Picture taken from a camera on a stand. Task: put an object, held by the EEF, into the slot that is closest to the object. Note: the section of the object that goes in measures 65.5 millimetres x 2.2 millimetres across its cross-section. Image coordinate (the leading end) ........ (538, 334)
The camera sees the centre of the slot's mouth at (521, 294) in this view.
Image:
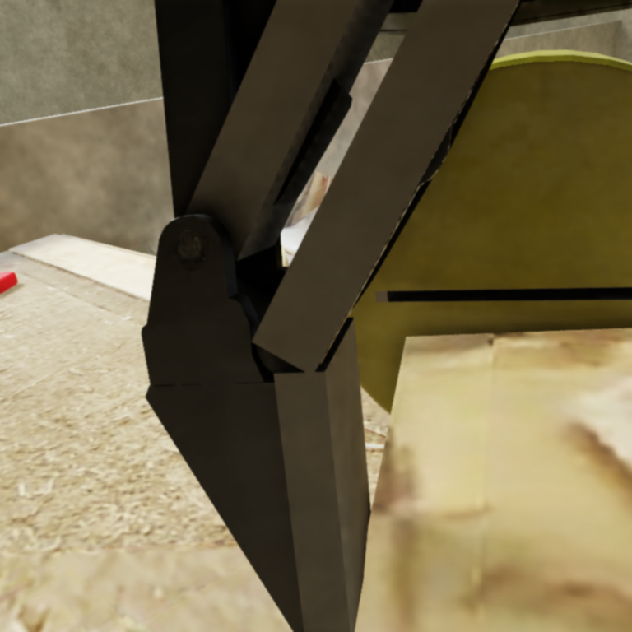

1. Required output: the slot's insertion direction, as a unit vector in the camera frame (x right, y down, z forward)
[0.34, -0.42, 0.84]

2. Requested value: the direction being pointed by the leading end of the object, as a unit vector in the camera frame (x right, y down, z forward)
[0.16, -0.52, 0.84]

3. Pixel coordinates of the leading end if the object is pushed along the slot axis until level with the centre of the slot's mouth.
(539, 319)

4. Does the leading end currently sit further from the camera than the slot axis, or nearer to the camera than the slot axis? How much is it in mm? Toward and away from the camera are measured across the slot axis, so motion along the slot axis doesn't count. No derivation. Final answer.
6.4 mm further

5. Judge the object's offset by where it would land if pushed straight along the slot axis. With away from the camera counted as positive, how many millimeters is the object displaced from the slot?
6.4 mm

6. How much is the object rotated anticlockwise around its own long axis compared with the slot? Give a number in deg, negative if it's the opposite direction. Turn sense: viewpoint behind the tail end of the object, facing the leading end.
-2

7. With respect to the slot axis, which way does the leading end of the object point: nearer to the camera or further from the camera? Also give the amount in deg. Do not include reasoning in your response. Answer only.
6° nearer

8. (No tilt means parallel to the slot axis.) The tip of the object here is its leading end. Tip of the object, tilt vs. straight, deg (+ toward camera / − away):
6°

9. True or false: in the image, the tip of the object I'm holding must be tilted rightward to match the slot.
True

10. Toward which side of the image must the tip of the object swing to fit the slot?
Right

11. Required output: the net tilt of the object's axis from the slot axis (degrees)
11
